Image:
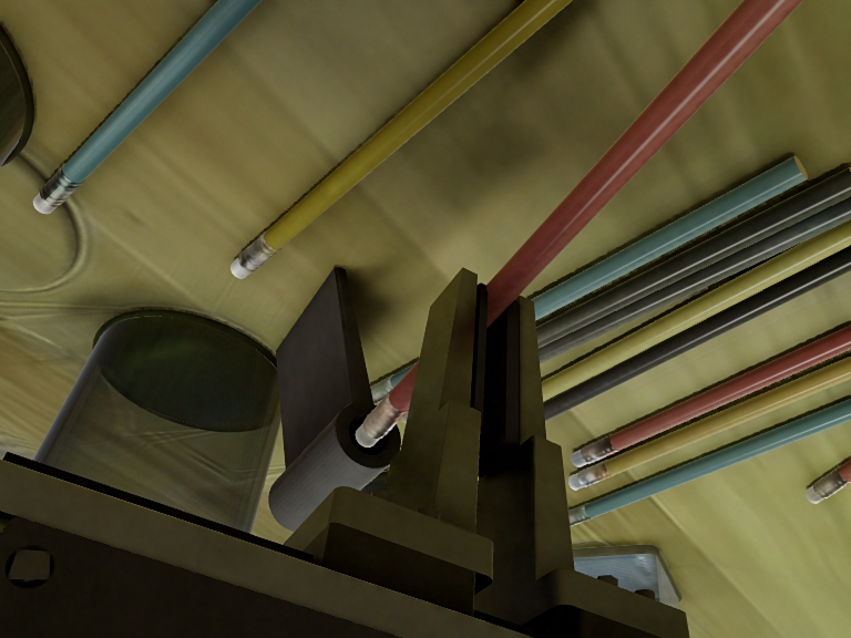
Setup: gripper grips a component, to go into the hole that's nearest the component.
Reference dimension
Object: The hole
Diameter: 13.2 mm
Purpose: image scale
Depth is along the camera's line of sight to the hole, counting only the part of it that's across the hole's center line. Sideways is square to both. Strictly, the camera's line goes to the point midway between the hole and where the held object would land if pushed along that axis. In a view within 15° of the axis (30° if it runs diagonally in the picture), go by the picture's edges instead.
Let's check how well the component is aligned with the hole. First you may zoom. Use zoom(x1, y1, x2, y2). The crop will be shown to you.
zoom(300, 370, 420, 490)
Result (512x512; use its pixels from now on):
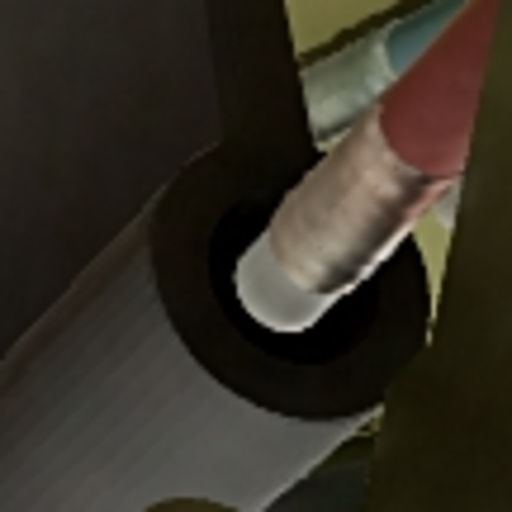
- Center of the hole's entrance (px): (294, 275)
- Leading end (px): (274, 293)
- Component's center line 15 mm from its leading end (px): (372, 187)
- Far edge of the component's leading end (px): (301, 267)
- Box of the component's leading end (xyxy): [229, 250, 318, 336]
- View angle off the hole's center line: 36°
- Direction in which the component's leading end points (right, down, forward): [-0.49, 0.57, 0.66]
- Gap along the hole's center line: 2.7 mm
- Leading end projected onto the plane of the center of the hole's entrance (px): (257, 309)

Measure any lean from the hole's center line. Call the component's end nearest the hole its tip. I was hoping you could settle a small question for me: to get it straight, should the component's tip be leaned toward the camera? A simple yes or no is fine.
No

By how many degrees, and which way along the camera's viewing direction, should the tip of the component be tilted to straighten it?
3° away from the camera

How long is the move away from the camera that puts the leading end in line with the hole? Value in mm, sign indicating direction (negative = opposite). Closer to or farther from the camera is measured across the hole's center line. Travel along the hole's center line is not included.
4.3

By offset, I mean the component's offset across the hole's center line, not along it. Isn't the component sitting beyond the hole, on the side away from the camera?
No
